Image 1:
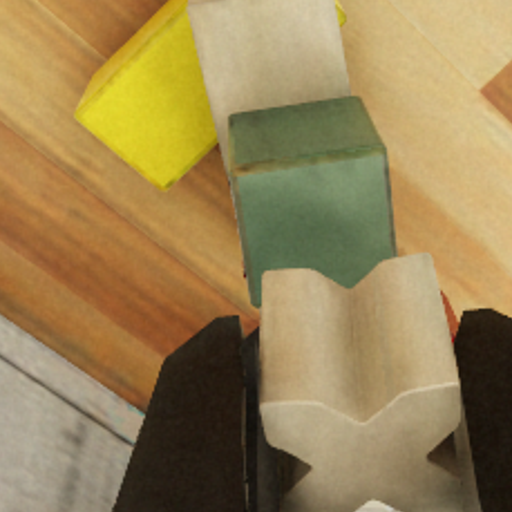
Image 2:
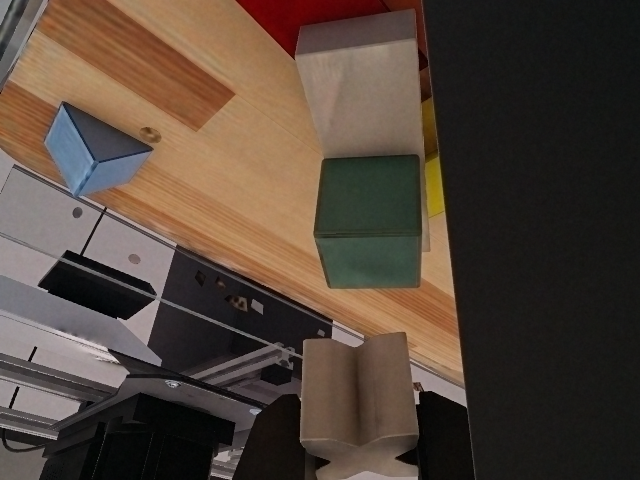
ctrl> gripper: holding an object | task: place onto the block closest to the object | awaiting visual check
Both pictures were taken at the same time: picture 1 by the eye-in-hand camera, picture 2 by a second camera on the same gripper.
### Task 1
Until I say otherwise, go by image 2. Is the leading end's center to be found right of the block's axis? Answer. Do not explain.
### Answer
no
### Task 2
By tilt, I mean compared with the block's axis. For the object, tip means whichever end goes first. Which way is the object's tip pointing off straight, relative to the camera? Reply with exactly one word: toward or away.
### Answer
away
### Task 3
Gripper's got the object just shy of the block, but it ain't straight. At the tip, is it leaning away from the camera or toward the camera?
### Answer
Away
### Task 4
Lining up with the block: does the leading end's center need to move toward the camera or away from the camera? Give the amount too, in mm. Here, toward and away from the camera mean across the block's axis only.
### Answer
toward, 0.1 mm
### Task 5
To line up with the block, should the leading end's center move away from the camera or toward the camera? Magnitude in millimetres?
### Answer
toward, 0.1 mm
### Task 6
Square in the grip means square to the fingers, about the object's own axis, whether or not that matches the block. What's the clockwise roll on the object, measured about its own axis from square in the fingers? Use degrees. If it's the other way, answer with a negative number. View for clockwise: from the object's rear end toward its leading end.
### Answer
-0.5
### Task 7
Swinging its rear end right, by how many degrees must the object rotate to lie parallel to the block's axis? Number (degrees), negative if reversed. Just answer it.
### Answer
-4.5
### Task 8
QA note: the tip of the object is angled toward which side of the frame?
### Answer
Left
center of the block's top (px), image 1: (318, 231)
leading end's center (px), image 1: (353, 323)
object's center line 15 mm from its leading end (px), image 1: (361, 403)
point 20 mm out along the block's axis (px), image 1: (331, 292)
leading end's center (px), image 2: (358, 361)
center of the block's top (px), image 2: (370, 264)
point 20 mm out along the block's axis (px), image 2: (368, 329)
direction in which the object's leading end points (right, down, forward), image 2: [0.01, -0.72, 0.69]
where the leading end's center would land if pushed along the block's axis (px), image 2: (362, 264)
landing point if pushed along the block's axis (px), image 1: (330, 230)
